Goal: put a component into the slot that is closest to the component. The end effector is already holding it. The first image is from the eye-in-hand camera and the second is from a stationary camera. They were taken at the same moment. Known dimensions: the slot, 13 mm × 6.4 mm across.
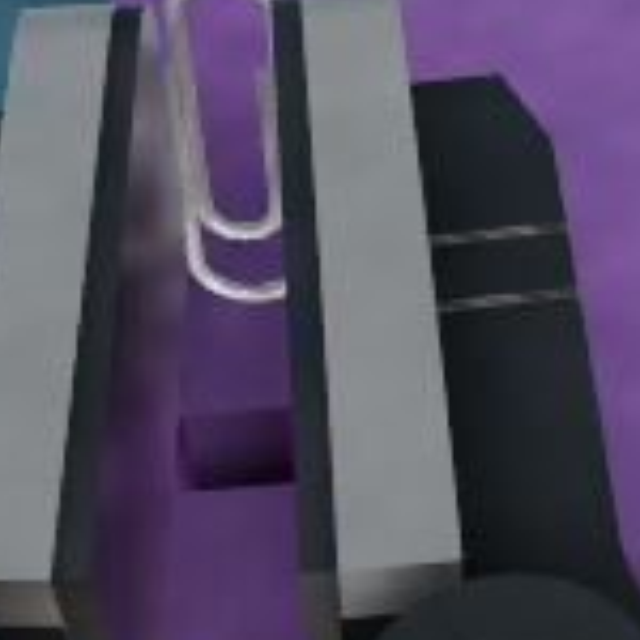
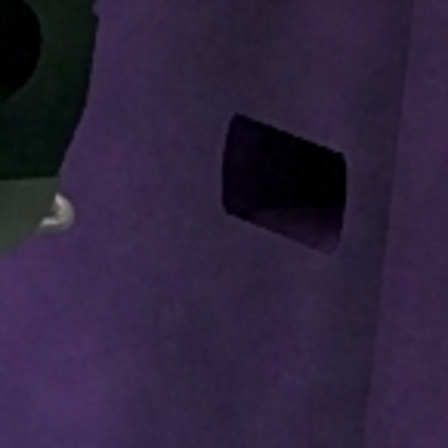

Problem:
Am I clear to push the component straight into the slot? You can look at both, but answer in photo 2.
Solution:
Not yet. Roll the component 8.1° anticlockwise, as seen from its tail end. Then push it straight in.
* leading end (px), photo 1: (253, 298)
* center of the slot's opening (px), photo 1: (264, 446)
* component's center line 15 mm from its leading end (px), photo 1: (232, 140)
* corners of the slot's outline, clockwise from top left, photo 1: (170, 417), (355, 400), (362, 476), (170, 493)
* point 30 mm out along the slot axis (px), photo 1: (223, 163)
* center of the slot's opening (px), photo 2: (283, 183)
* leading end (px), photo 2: (64, 203)
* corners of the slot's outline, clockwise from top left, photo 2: (228, 109), (350, 157), (339, 259), (217, 209)
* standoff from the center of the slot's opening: 16.2 mm
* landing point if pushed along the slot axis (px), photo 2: (276, 192)
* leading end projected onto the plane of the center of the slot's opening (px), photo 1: (272, 438)
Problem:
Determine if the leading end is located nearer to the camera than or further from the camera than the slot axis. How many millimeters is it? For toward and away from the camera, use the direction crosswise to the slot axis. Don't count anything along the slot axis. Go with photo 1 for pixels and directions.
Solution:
0.6 mm further
